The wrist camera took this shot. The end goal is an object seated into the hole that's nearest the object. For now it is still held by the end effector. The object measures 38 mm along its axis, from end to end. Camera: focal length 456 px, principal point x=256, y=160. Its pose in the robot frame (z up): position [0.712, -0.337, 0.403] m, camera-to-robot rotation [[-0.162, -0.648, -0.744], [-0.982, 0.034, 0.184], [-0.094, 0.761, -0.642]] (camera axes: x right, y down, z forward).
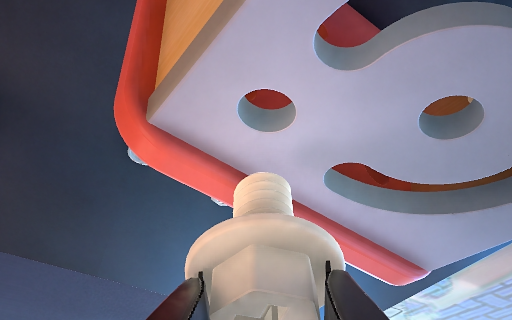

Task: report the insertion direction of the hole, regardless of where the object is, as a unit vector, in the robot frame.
[0.00, 0.00, -1.00]

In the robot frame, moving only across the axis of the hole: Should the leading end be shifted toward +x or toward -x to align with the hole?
+x

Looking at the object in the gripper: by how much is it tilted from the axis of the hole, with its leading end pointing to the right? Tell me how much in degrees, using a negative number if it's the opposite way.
-5

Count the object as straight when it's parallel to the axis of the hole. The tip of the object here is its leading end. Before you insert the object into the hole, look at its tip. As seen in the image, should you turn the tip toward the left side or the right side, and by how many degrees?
The right side, 5 degrees

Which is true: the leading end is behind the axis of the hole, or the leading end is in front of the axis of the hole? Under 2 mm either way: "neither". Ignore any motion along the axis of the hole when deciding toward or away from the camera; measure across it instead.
behind

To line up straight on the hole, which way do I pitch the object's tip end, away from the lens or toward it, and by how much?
Toward the lens, 12°
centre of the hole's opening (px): x=266, y=111
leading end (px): x=263, y=188
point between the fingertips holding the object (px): x=265, y=297
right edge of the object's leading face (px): x=289, y=189
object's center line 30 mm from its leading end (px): x=267, y=287
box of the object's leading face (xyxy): [238, 168, 289, 206]
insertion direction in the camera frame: [0.09, -0.76, 0.64]
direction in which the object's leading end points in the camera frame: [-0.01, -0.62, 0.79]
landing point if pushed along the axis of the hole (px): x=269, y=134
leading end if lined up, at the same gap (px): x=260, y=166
